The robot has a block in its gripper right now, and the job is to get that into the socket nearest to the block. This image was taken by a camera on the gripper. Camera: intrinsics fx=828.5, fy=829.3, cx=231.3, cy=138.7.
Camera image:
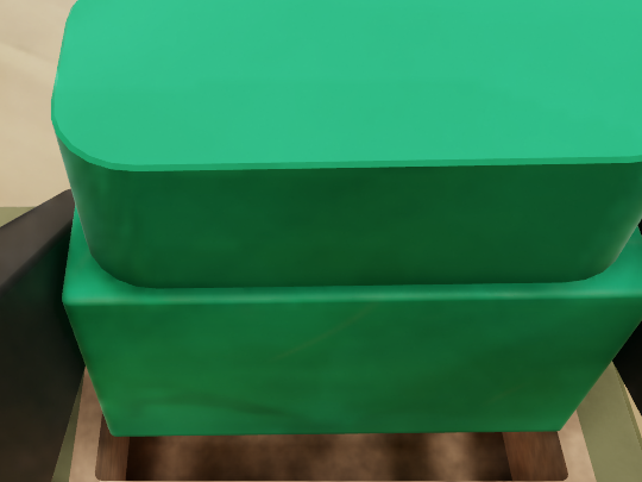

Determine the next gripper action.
Tilt the block's tail end 2.6° to the far side, pivoting on its lower end. Then guide it straight in.
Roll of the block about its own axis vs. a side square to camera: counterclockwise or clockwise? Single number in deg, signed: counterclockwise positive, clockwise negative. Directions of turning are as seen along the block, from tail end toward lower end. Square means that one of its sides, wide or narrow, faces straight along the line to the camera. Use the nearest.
11.3
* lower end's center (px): (326,331)
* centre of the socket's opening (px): (322,364)
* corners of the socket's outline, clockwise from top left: (119,269), (514,266), (570,480), (93,480)
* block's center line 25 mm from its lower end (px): (339,239)
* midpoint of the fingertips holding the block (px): (324,222)
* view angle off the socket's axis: 27.9°
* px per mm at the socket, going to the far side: 5.8
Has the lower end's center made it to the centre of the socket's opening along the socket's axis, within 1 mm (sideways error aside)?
no
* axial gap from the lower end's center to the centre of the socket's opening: 9.0 mm
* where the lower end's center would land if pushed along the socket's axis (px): (324,360)
